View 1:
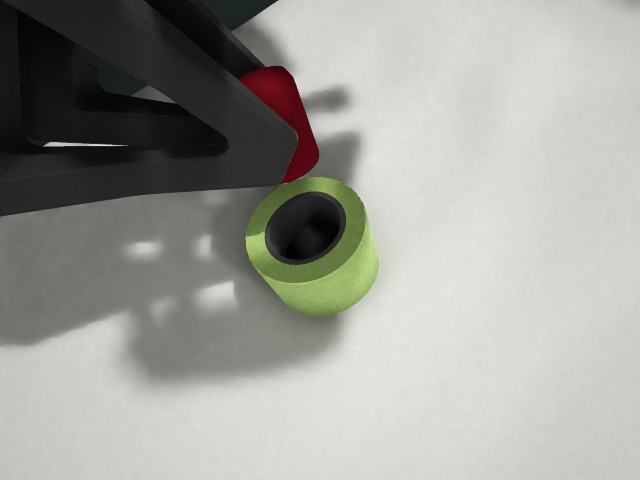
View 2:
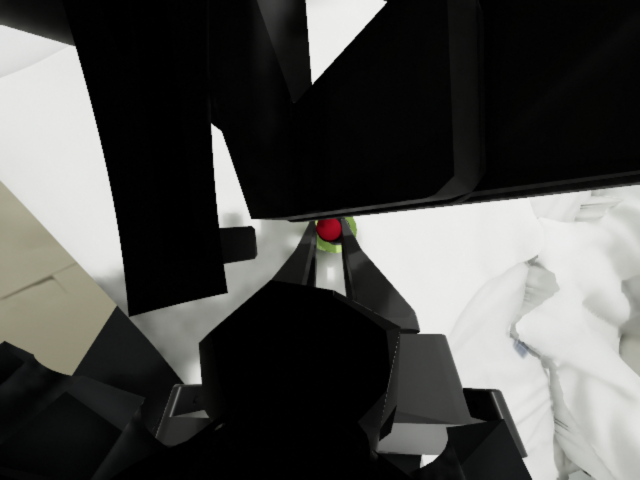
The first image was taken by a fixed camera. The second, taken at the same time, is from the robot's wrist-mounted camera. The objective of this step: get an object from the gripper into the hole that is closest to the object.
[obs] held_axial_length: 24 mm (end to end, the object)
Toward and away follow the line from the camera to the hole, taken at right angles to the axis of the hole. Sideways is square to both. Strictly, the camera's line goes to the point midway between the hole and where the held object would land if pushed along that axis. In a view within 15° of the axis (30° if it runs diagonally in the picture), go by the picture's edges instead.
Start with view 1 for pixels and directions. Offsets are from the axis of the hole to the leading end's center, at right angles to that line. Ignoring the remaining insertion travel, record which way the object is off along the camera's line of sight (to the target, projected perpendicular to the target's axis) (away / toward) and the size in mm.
Away, 10.4 mm

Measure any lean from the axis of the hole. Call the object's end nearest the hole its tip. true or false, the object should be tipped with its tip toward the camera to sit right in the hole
false

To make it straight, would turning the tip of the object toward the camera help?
No
